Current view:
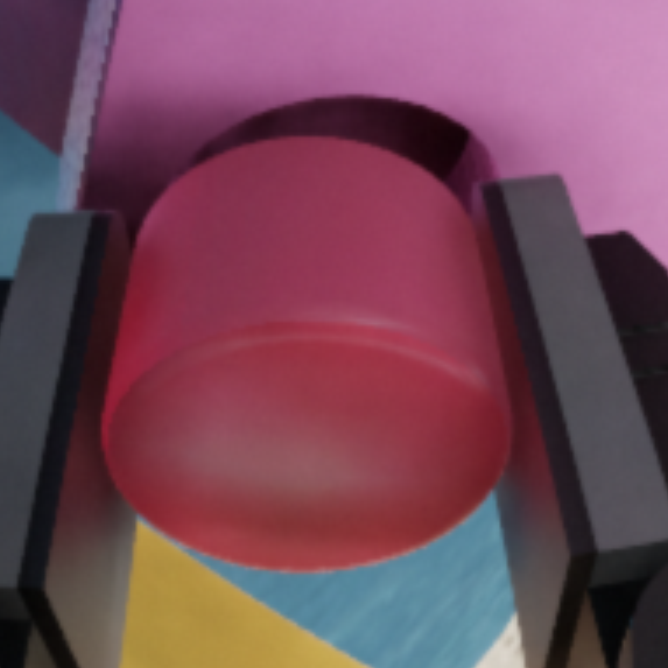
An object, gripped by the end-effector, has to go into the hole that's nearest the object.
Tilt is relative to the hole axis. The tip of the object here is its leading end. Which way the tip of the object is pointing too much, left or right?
It points too much to the right.

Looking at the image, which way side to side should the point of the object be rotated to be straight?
Left

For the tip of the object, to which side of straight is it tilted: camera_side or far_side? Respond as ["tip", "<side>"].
["tip", "far_side"]

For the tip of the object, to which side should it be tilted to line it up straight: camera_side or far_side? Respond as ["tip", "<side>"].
["tip", "camera_side"]

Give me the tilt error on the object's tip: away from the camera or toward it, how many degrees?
Away from the camera, 9°

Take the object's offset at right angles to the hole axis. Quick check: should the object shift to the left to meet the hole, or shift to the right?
It should shift to the right.

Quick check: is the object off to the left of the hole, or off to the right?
It's off to the left.
